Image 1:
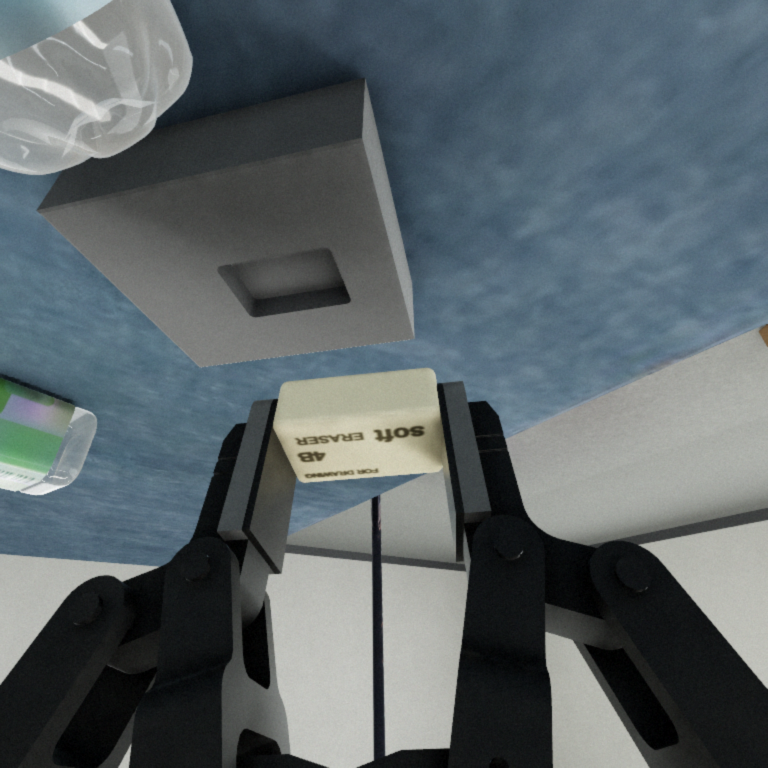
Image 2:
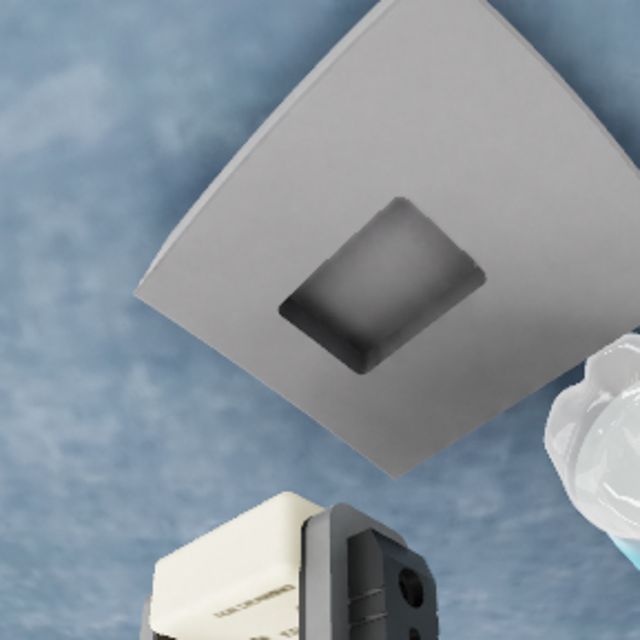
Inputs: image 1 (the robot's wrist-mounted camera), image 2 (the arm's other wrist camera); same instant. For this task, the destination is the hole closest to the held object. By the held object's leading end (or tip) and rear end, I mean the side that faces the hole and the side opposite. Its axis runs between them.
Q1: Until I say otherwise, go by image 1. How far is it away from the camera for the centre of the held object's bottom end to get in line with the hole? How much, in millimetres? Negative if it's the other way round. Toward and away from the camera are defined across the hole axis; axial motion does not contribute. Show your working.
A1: Image 1: leading end at [363, 404], hole at [286, 285]
Image 2: leading end at [264, 548], hole at [379, 292]
Let g be the gap along the axis, d the offset away from image 1's camera, and s the offset to the right in image 1
s ≈ 27.4 mm
In image 1 it looks 27.4 mm out along the axis: 0.73 g + 0.68 d - 0.08 s = 27.4
In image 2 it looks 50.2 mm out along the axis: 0.5 g - 0.77 d + 0.4 s = 50.2
Solving: g = 54.8 mm, d = -15.4 mm
So: +15.4
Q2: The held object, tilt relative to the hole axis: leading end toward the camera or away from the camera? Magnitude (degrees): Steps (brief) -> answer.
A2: If it were straight, the held object would be seen about 61° from end-on
It's seen about 48° from end-on
Its rear end leans 61 - 48 = 13° toward the camera, so its leading end points away from the camera
So: Away, 13°
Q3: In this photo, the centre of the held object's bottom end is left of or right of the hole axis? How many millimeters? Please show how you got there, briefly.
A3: Leading end at [363, 404], hole at [286, 285]
Gap along the axis ≈ 54.6 mm
Pushed straight in, it lands at [368, 265]
Its miss has a component of 78.9 px right
Scale that way ≈ 2.88 px/mm
Offset = 78.9 / 2.88 = 27.4 mm
So: Right, 27.4 mm
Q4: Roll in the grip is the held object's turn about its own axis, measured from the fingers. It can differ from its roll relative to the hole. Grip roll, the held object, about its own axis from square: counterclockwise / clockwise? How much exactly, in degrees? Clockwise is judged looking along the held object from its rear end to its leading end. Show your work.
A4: Across its leading end, its midline runs from [293, 411] to [435, 398]
Square in the fingers, that would run from [293, 411] to [435, 398]
So it's rolled about 0°
So: 0°
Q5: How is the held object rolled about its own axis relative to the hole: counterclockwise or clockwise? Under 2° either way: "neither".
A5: Clockwise
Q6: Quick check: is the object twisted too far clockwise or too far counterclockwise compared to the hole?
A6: clockwise
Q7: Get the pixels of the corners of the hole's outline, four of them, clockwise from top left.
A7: [214, 267], [329, 246], [352, 302], [251, 318]
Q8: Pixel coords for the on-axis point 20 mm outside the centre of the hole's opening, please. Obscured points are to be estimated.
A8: [279, 329]
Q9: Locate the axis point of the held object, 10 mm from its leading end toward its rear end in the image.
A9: [363, 433]
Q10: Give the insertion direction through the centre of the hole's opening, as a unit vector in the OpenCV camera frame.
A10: [0.00, -0.85, 0.52]
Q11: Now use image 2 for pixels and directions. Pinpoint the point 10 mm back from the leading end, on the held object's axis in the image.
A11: [263, 595]
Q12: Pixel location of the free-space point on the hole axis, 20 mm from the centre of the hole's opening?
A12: [375, 342]
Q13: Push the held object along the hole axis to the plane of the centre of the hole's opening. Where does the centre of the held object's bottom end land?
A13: [301, 376]
